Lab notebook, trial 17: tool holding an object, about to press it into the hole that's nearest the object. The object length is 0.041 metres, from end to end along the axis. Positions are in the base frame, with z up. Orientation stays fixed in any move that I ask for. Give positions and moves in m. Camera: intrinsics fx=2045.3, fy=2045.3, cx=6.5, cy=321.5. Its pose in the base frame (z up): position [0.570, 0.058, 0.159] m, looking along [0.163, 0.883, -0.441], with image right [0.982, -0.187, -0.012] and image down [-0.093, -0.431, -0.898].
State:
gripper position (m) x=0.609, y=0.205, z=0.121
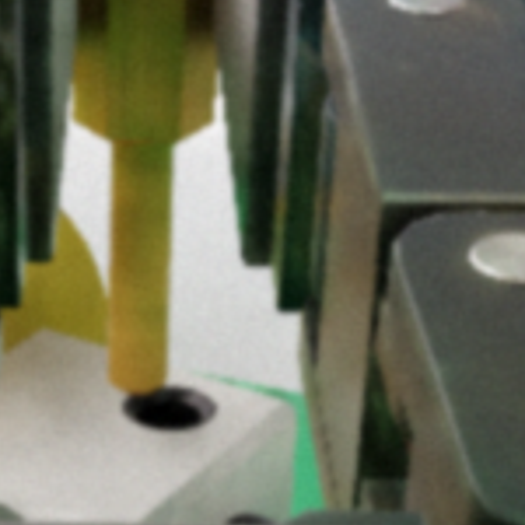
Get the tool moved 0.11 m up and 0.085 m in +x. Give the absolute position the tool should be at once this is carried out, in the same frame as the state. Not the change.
x=0.694, y=0.205, z=0.231
